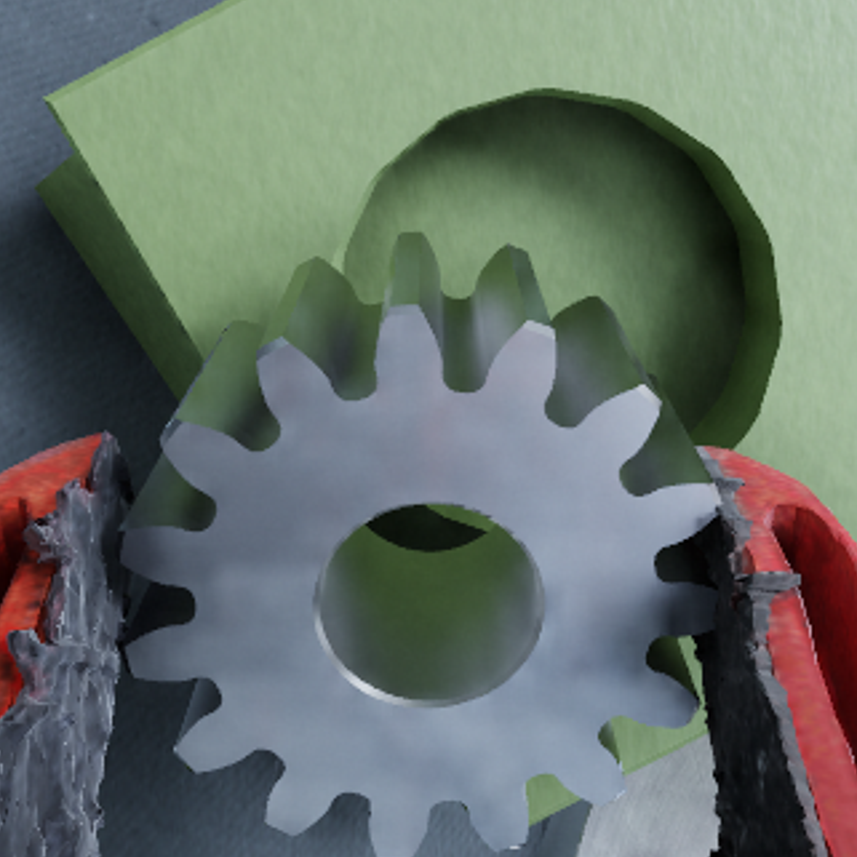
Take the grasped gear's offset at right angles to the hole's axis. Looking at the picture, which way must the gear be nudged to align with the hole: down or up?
Up

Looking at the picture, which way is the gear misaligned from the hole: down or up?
Down

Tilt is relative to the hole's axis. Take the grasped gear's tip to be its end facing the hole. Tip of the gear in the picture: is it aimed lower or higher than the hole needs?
higher

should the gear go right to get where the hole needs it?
yes

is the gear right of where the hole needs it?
no
